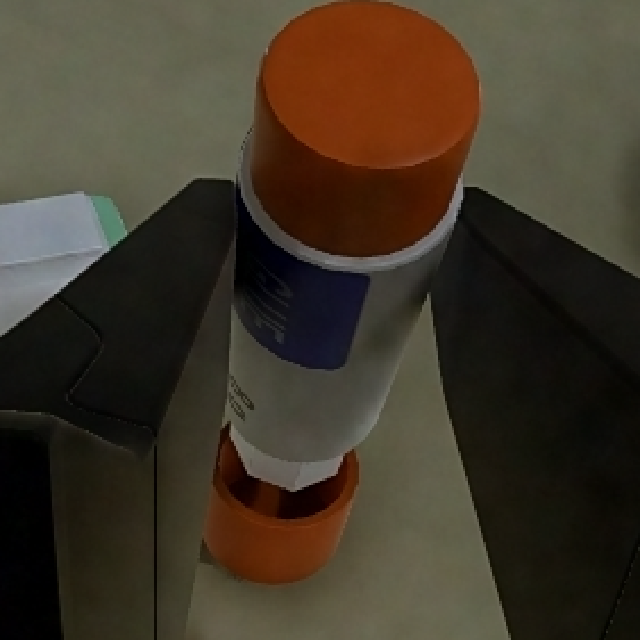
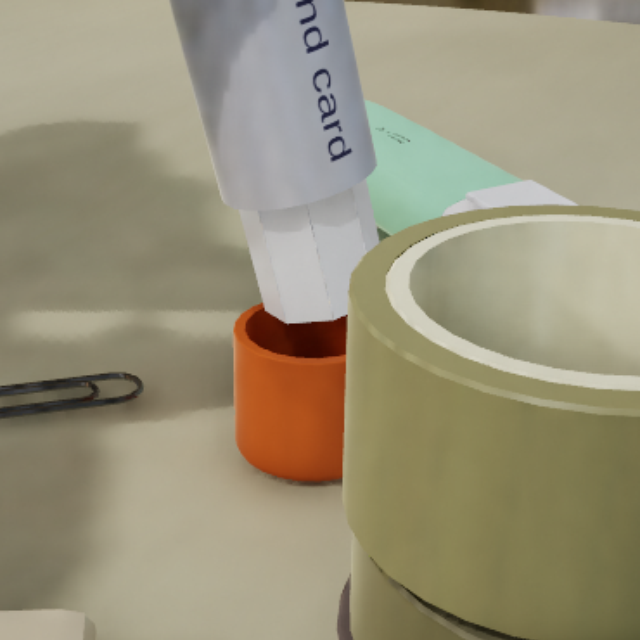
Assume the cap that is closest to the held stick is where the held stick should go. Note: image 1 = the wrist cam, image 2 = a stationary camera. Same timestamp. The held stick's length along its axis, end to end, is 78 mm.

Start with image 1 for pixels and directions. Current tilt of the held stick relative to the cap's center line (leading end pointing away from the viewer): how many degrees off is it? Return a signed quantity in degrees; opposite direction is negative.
13

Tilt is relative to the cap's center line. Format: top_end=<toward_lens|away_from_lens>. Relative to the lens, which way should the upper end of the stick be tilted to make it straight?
top_end=away_from_lens

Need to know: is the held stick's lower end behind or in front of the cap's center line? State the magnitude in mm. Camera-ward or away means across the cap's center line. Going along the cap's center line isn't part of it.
Behind, 2.0 mm
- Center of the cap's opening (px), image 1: x=284, y=464
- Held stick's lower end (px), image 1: x=291, y=434
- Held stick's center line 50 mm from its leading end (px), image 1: x=333, y=255
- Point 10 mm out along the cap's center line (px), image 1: x=292, y=425
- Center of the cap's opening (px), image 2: x=311, y=327
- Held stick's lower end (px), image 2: x=326, y=295
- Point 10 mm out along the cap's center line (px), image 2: x=312, y=259
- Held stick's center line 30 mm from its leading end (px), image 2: x=275, y=79
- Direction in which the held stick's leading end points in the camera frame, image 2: [0.24, 0.87, 0.44]
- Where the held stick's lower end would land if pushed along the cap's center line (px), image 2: x=325, y=328
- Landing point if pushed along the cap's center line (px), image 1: x=287, y=453

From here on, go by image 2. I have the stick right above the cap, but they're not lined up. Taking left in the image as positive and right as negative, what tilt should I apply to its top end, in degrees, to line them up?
-13°
